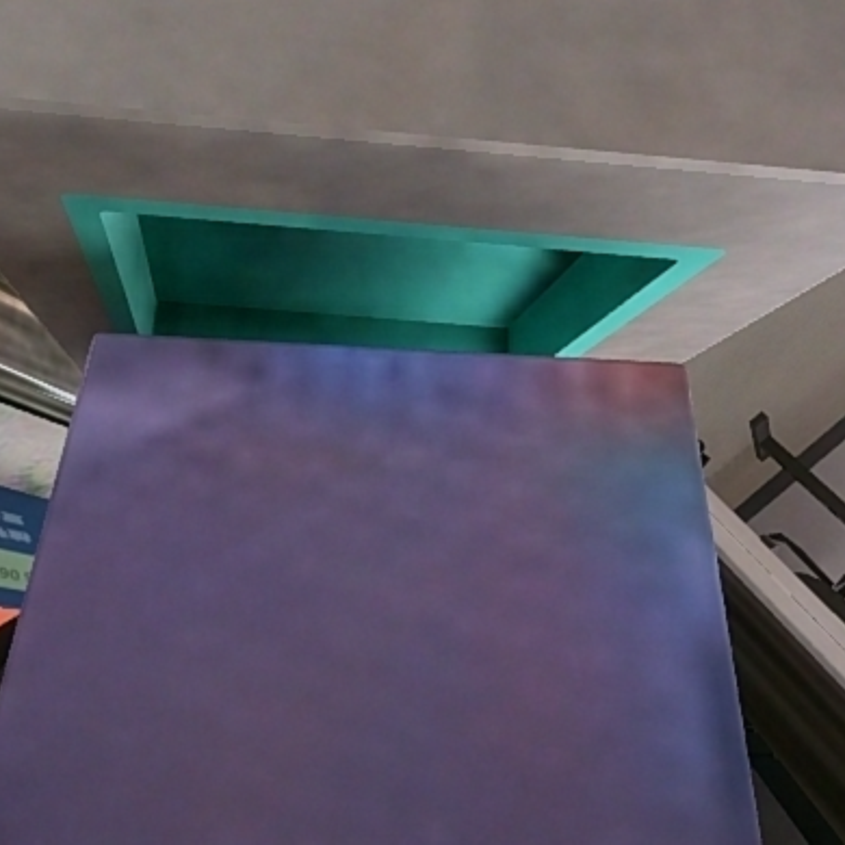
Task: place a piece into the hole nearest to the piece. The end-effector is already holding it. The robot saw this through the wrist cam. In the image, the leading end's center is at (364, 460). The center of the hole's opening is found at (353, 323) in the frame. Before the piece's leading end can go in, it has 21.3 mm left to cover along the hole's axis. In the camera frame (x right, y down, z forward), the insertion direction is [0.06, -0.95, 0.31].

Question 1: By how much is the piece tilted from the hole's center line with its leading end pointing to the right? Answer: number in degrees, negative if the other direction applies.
0.3

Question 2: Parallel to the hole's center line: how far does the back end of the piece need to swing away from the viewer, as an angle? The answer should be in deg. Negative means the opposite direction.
13.6

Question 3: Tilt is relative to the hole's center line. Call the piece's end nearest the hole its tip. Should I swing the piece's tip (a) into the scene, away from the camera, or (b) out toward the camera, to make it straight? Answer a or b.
b

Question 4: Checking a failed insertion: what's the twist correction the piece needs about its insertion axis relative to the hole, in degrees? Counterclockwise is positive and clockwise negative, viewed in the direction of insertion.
-5.4°

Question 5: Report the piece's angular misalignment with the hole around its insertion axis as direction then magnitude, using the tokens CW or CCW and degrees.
CCW 5.4

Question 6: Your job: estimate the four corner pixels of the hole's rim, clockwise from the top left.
(70, 208), (679, 259), (521, 392), (149, 364)

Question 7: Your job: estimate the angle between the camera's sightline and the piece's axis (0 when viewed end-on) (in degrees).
67.3°

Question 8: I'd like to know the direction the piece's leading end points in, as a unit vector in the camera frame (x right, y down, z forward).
[0.06, -0.85, 0.52]

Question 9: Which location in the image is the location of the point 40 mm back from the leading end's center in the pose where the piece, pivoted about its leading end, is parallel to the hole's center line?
(350, 757)
